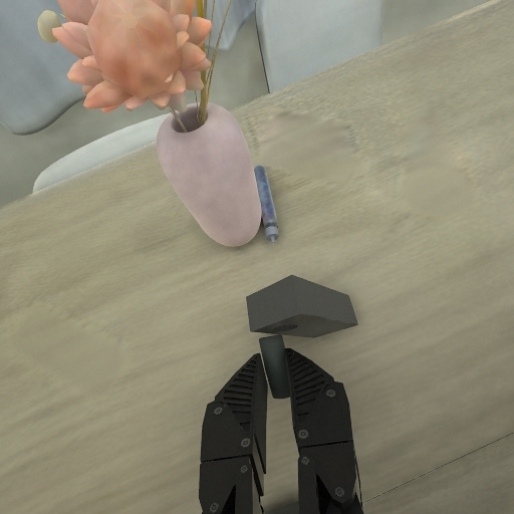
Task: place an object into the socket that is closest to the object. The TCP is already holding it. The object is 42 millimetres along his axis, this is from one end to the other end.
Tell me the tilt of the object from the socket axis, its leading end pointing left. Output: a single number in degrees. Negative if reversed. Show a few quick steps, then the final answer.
Leading end at [270, 336]
30 mm back along its center line: [277, 379]
If it were straight, that would be at [277, 379]
The difference has a component of 0.6 px right
At about 1.41 px/mm, that's 0.6 / 1.41 = 0.4 mm
Its tail end leans asin(0.4 / 30) = 1° that way, so its leading end points left
So: 1
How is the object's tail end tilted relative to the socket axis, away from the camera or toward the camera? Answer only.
Away
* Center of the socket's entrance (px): [284, 328]
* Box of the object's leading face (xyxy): [258, 334, 282, 338]
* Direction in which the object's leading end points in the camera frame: [-0.17, -0.94, 0.30]
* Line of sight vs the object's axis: 90°
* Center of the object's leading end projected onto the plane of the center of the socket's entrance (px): [269, 331]
